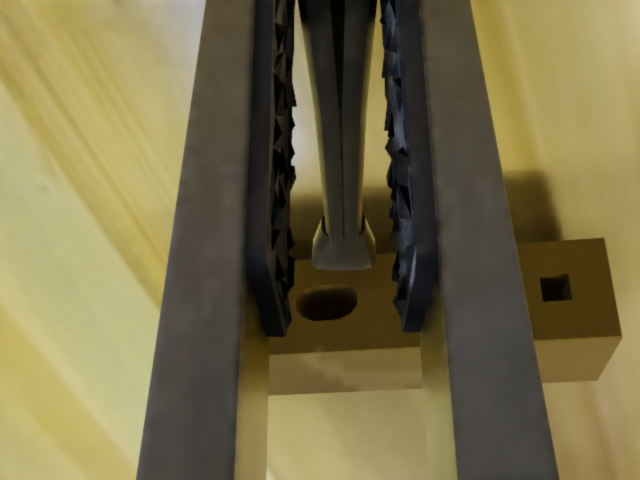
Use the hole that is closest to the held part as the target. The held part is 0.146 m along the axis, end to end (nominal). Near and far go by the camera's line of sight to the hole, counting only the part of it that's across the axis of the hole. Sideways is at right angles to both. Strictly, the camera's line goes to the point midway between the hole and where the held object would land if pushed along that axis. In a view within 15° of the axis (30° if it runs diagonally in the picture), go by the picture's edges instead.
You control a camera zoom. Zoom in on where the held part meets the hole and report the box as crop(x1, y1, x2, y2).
crop(170, 70, 500, 400)
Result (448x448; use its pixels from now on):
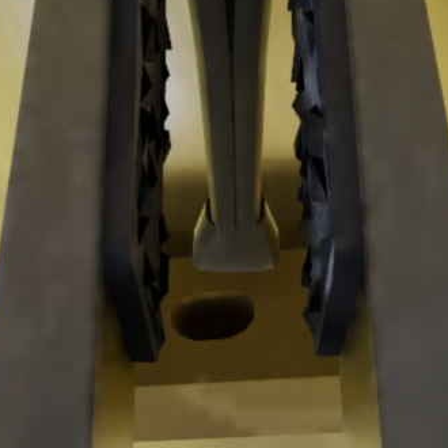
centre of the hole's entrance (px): (212, 315)
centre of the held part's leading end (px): (236, 261)
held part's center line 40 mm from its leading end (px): (232, 66)
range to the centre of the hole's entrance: 18.1 cm
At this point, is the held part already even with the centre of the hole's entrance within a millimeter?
no
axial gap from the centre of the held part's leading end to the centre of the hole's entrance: 25.9 mm
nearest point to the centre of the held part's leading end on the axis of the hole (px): (184, 256)
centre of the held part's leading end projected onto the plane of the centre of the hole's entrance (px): (258, 320)
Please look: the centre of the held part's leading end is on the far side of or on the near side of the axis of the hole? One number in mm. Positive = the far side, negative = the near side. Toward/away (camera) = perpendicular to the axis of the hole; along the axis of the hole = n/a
-4.2
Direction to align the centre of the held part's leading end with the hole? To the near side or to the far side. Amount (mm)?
far side, 4.2 mm
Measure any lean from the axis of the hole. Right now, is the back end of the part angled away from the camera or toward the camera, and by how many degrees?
Away from the camera, 9 degrees
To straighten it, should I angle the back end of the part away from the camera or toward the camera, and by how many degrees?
Toward the camera, 9 degrees
